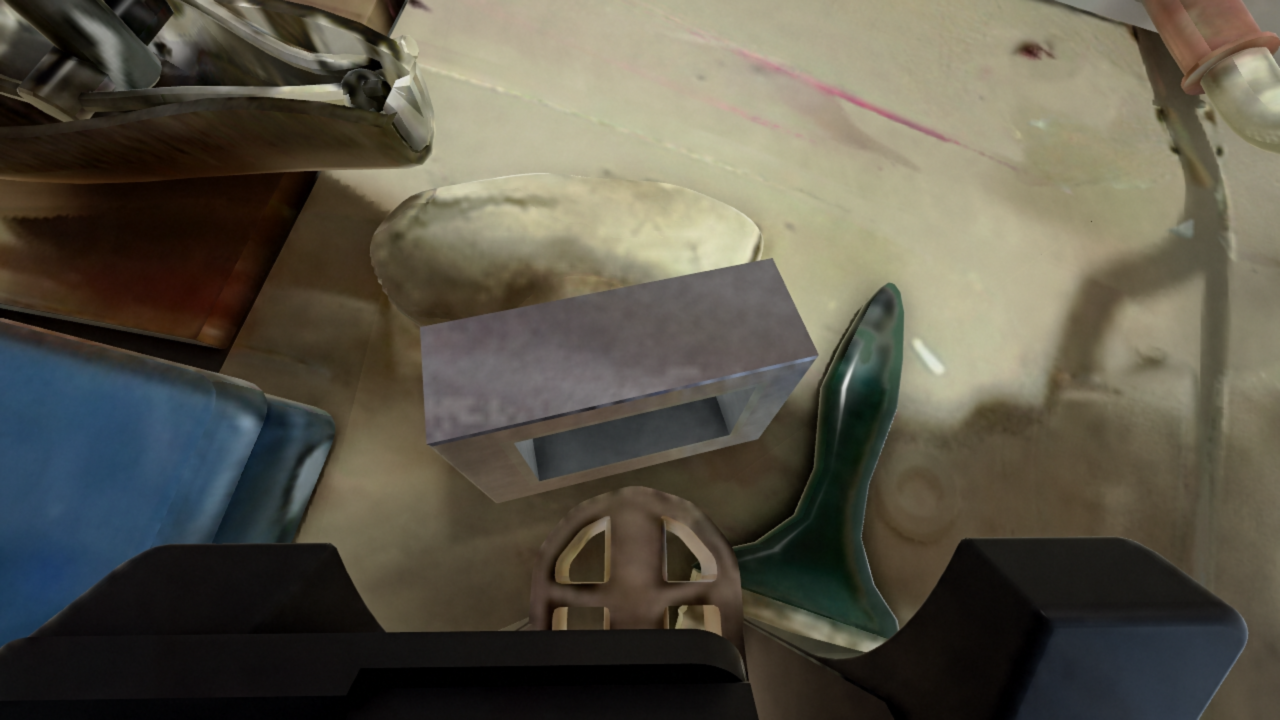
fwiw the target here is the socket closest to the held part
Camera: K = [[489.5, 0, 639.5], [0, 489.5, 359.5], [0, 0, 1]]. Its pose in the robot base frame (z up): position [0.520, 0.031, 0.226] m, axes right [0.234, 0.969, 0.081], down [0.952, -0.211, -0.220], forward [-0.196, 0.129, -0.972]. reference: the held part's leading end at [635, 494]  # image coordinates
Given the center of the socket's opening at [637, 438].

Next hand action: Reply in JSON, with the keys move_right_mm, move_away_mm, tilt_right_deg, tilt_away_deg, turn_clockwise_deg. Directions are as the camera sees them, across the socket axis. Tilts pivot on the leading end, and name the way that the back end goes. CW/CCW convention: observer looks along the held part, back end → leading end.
{"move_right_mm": 5.0, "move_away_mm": -34.3, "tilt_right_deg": 14, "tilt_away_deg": -3, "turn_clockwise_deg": 1}

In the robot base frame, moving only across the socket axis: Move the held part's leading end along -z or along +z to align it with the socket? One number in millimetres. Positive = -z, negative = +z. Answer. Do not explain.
-33.4

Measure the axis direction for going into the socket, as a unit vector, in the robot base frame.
[-0.96, 0.00, -0.26]

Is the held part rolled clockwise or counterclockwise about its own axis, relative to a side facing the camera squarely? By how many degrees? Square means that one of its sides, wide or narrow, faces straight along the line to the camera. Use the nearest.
0 degrees

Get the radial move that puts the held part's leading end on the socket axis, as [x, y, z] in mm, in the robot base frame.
[-9.1, 2.4, 33.4]

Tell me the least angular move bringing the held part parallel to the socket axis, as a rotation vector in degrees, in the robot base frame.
[-4, -4, 13]

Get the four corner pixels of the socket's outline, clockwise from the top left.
[513, 443], [756, 386], [729, 435], [539, 481]

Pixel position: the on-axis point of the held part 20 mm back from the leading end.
[635, 560]

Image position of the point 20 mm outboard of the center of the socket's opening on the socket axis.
[656, 510]

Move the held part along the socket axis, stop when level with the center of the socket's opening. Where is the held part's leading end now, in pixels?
[629, 472]
